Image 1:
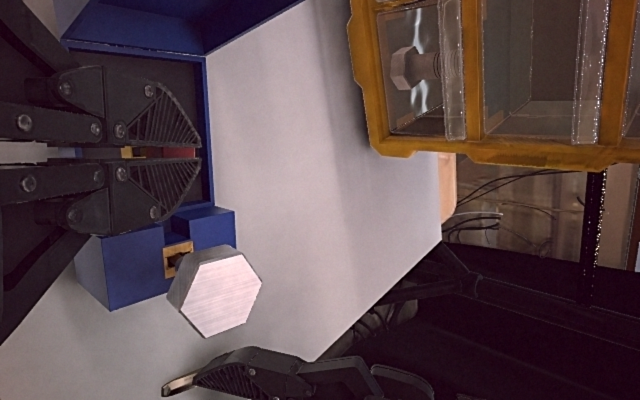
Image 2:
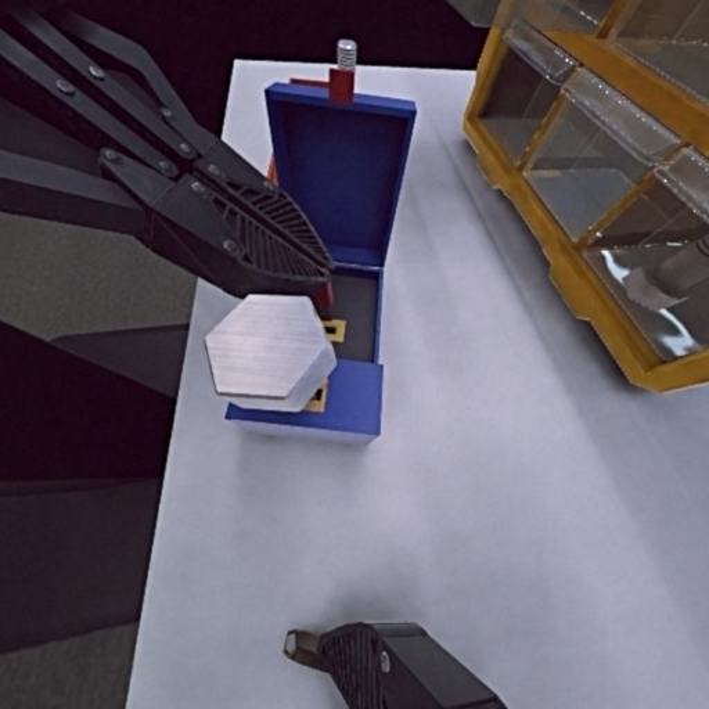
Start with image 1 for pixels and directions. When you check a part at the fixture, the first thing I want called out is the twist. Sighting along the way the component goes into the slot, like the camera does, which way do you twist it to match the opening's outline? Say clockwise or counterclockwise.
counterclockwise
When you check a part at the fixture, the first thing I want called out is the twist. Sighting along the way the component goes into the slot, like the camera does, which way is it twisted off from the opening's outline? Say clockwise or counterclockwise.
clockwise
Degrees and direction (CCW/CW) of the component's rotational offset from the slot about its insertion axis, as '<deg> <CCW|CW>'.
5 CW
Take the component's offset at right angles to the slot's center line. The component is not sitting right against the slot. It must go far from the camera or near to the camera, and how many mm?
Far from the camera, by 2 mm.
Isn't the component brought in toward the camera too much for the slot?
Yes
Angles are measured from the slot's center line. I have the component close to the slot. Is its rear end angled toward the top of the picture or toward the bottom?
Top
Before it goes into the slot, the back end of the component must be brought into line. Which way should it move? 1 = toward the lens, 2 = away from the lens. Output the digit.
2
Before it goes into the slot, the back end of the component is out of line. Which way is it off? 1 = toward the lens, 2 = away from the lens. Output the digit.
1
